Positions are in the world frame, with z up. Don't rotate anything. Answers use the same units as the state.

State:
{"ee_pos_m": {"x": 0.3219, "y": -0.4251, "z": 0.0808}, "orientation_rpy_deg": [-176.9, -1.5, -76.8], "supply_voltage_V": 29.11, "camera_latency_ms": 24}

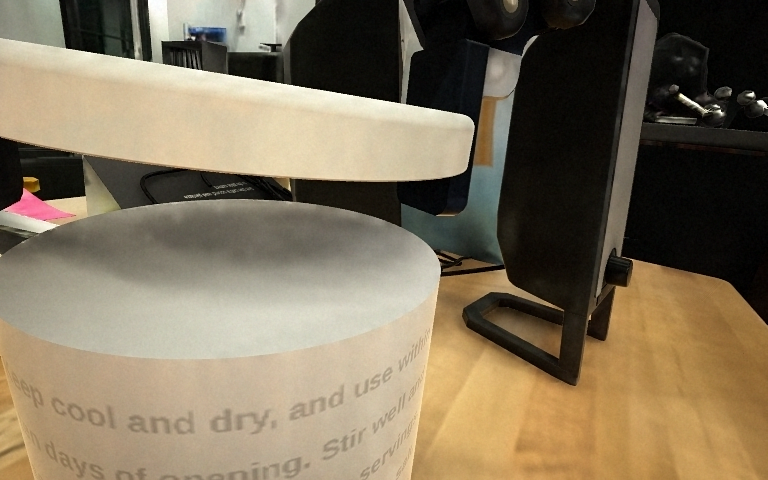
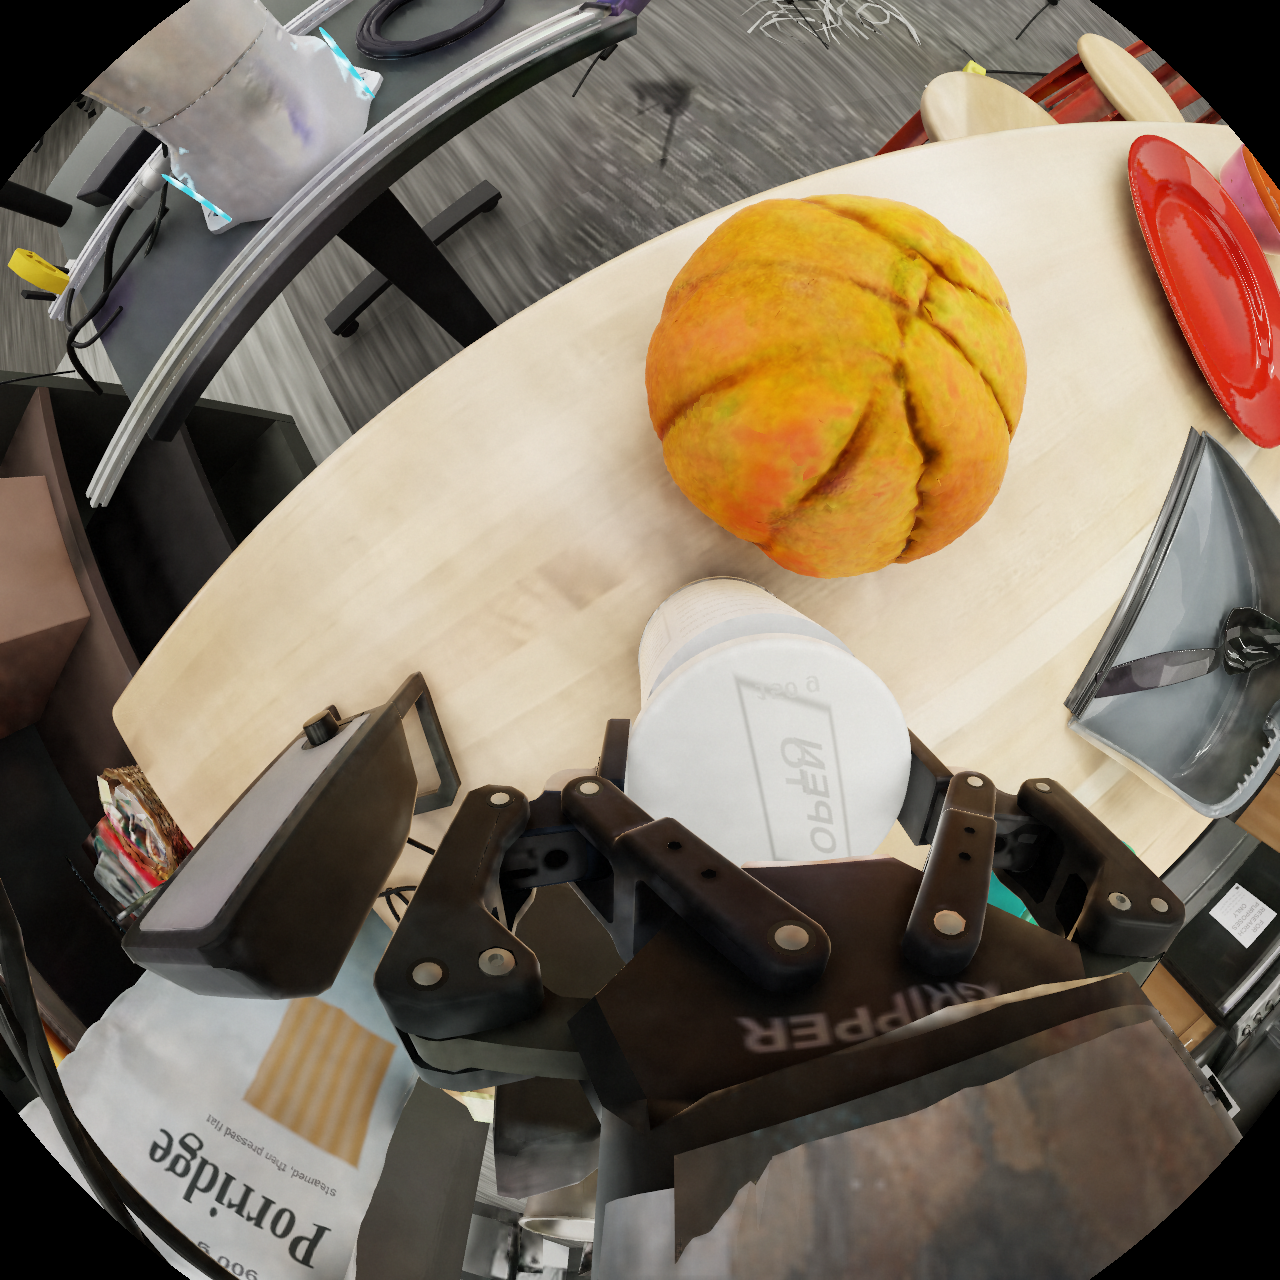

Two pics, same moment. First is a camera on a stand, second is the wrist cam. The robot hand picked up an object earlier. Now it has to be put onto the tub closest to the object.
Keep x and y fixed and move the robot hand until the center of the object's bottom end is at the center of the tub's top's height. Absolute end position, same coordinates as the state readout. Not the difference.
{"x": 0.3219, "y": -0.4251, "z": 0.0603}
